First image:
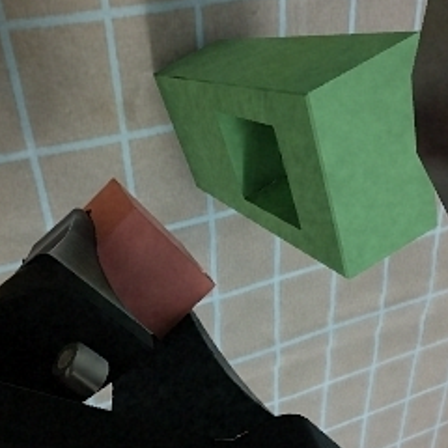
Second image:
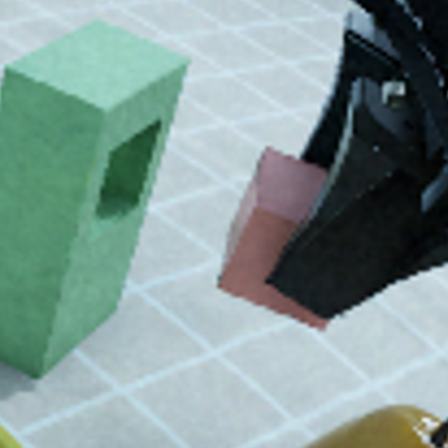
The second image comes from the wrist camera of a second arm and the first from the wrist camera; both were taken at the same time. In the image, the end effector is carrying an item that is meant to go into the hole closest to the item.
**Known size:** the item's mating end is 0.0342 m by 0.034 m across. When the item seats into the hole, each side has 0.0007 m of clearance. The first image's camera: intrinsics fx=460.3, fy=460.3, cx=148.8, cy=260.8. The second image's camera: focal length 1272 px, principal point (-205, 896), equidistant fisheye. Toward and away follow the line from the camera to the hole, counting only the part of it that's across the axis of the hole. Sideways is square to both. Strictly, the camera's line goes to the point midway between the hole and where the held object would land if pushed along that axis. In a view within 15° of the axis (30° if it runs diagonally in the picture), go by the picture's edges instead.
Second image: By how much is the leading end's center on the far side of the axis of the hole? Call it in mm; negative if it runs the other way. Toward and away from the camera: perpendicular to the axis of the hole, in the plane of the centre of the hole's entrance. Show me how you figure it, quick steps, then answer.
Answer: The second image: leading end at (240, 216), hole at (125, 180)
The first image: leading end at (162, 227), hole at (256, 168)
Let g be the gap along the axis, d the offset away from the second image's camera, and s the offset downward in the second image
s ≈ -6.1 mm
In the second image it looks 34.0 mm out along the axis: 0.95 g + 0.3 d = 34.0
In the first image it looks 1.6 mm across the axis (down is positive): 0.54 d - 0.84 s = 1.6
Solving: g = 37.9 mm, d = -6.5 mm
=> -6.5
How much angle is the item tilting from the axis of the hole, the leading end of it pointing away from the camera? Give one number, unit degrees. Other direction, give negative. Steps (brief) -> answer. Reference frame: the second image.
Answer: If it were straight, the item would be seen about 78° from end-on
It's seen about 96° from end-on
Its back end leans 96 - 78 = 18° farther from the camera, so its leading end points closer to the camera
=> -18
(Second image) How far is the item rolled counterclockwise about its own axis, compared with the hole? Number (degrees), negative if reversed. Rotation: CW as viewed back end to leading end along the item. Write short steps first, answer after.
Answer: Across its leading end, its midline runs from (221, 256) to (260, 173)
Matched to the hole, that would run from (221, 259) to (260, 171)
So it's rolled about 4° counterclockwise
=> 4
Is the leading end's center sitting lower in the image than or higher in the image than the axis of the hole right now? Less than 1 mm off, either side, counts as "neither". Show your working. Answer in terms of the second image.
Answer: Leading end at (240, 216), hole at (125, 180)
Gap along the axis ≈ 37.7 mm
Pushed straight in, it lands at (127, 160)
Its miss has a component of 19.2 px up in the image
Scale that way ≈ 3.14 px/mm
Offset = 19.2 / 3.14 = 6.1 mm
=> Higher
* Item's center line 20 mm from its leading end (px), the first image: (115, 274)
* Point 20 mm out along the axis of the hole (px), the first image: (203, 198)
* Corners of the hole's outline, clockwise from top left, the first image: (214, 111), (273, 125), (302, 231), (244, 199)
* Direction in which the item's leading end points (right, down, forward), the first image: [0.71, -0.69, -0.12]
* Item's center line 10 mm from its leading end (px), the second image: (272, 229)
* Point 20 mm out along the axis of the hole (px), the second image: (183, 208)
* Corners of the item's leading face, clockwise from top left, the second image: (265, 144), (254, 204), (214, 289), (228, 226)
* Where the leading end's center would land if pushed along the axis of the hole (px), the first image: (269, 167)
